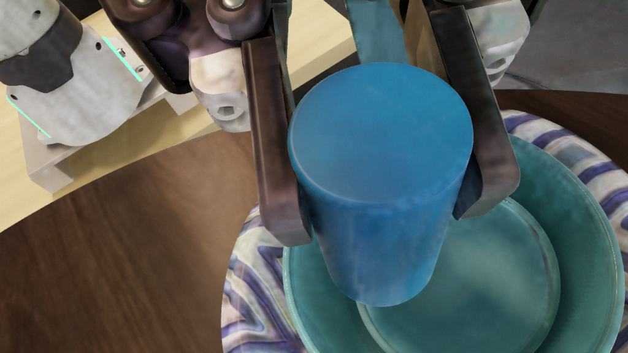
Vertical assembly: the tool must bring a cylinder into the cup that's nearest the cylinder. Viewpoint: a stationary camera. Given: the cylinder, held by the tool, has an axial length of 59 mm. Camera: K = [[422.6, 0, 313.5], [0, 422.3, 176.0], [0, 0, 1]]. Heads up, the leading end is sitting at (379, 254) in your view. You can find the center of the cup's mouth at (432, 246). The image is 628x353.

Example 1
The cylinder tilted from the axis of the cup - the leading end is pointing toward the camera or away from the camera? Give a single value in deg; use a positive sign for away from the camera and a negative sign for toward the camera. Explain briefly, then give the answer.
If it were straight, the cylinder would be seen about 23° from end-on
It's seen about 20° from end-on
Its rear end leans 23 - 20 = 3° toward the camera, so its leading end points away from the camera
So: 3

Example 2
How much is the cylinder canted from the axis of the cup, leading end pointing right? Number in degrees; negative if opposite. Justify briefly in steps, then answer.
Leading end at (379, 254)
50 mm back along its center line: (376, 158)
If it were straight, that would be at (344, 152)
The difference has a component of 30.3 px right
At about 5.41 px/mm, that's 30.3 / 5.41 = 5.6 mm
Its rear end leans asin(5.6 / 50) = 6° that way, so its leading end points left
So: -6

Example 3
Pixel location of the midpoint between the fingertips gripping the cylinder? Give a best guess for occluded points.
(388, 220)

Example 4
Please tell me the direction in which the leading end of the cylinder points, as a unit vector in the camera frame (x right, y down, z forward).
[0.14, 0.51, 0.85]

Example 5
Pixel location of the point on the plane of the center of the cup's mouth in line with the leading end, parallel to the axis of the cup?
(380, 257)

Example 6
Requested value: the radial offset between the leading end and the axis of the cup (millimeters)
15.1 mm
